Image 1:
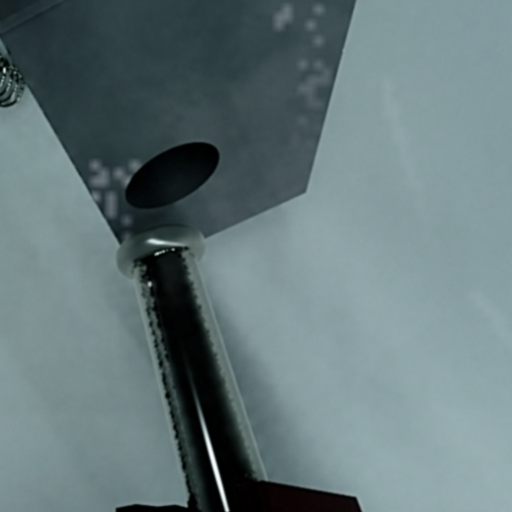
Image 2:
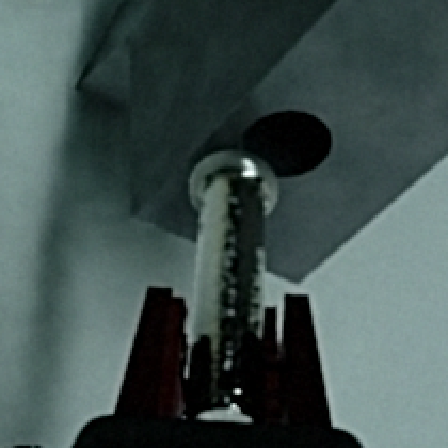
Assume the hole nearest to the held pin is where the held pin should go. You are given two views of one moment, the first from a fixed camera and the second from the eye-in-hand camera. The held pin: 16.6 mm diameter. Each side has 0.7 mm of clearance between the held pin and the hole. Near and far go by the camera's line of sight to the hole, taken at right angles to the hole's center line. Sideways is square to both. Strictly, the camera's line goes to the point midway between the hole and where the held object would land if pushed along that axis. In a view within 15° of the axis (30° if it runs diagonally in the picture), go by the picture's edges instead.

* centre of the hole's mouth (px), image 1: (172, 178)
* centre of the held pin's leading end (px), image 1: (157, 246)
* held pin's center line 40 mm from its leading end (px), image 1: (225, 487)
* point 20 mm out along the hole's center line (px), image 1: (226, 274)
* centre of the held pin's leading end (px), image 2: (233, 183)
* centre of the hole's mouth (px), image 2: (285, 145)
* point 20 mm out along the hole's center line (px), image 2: (297, 222)
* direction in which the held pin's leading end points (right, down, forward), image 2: [0.07, -0.58, 0.81]
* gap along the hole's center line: 0.74 cm
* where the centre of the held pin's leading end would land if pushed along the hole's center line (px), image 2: (231, 155)
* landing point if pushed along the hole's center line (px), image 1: (142, 214)
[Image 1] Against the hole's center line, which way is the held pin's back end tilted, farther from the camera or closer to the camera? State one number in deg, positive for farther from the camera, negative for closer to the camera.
-4.1
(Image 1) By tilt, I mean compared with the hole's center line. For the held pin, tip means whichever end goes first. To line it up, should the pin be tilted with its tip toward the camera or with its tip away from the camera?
Tilt it 4.1° with its tip toward the camera.
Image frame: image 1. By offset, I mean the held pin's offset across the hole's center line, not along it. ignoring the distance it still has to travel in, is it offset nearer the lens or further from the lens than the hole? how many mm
further from the lens, 7.3 mm
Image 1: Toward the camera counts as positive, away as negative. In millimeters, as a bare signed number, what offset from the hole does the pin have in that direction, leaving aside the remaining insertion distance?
-7.3
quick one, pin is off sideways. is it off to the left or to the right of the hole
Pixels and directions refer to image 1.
to the left
